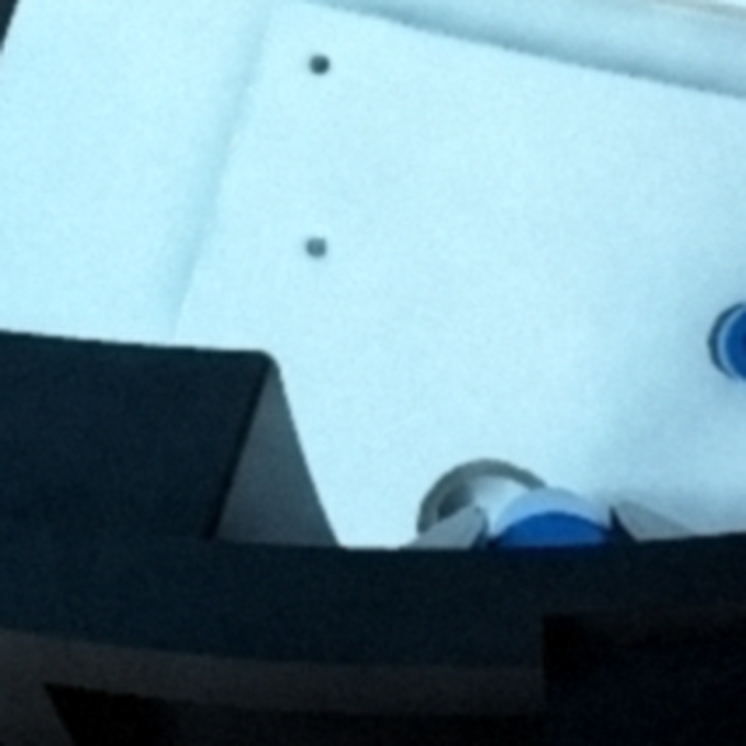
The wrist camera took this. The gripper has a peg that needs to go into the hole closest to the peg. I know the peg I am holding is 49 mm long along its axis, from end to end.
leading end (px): x=549, y=538
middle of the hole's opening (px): x=490, y=527
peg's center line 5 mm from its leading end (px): x=549, y=542
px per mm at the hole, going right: 6.7
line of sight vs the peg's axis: 5.8°
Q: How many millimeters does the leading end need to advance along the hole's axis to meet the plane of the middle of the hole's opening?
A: Unclear from nearly end-on: roughly 8 to 29 mm. A side view would settle it.
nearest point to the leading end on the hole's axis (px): x=486, y=545
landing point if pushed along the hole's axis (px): x=547, y=521
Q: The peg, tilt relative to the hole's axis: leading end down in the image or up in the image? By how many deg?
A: 4.4° down
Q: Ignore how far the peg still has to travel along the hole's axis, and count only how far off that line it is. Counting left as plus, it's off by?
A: -8.6 mm
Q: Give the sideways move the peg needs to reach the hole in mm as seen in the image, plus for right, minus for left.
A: -8.6 mm
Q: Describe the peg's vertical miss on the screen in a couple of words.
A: Too far up
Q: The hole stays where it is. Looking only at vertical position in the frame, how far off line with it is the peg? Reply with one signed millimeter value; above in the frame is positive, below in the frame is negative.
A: +1.0 mm
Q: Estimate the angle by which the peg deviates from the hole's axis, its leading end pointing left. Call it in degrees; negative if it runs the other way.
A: -0.2
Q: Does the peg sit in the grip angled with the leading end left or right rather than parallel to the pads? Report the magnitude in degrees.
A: 0.1° right
